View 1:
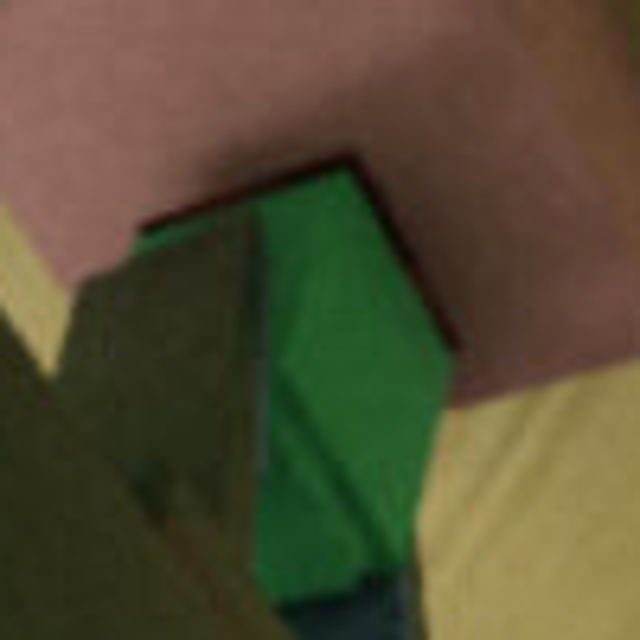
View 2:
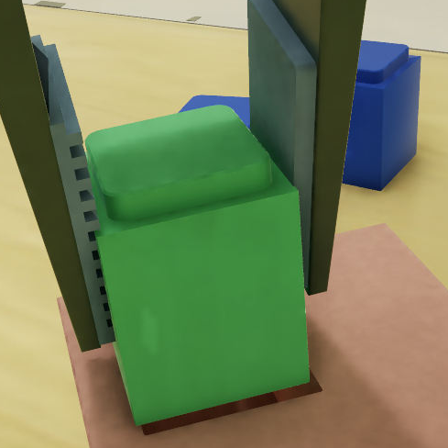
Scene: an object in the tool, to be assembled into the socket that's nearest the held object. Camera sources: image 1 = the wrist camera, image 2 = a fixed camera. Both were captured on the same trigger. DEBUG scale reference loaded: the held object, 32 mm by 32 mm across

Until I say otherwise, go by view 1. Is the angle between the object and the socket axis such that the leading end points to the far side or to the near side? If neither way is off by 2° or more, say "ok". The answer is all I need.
ok
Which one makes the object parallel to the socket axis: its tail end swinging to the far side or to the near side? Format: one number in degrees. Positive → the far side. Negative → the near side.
-1
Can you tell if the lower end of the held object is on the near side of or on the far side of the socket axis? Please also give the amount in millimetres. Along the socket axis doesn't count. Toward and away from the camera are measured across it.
far side, 1.7 mm
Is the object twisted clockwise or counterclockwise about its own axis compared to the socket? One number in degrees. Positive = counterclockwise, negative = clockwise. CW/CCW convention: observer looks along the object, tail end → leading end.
-1
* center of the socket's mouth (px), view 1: [299, 286]
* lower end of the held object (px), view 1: [295, 299]
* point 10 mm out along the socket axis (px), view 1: [283, 331]
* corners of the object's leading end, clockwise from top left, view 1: [134, 238], [348, 168], [454, 362], [248, 415]
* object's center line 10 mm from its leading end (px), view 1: [278, 346]
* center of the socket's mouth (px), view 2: [209, 357]
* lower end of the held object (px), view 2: [201, 351]
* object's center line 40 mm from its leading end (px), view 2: [174, 163]
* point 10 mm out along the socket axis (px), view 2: [205, 315]
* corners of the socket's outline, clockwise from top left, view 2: [111, 327], [263, 292], [323, 391], [144, 436]
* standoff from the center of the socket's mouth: 0.8 mm
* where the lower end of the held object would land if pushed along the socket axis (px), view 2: [202, 355]
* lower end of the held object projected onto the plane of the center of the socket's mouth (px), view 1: [296, 296]
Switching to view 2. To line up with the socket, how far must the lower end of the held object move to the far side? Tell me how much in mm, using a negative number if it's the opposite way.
-0.9
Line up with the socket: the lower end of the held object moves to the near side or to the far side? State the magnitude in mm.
near side, 0.9 mm
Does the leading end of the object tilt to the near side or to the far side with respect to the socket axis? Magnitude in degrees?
near side, 1°
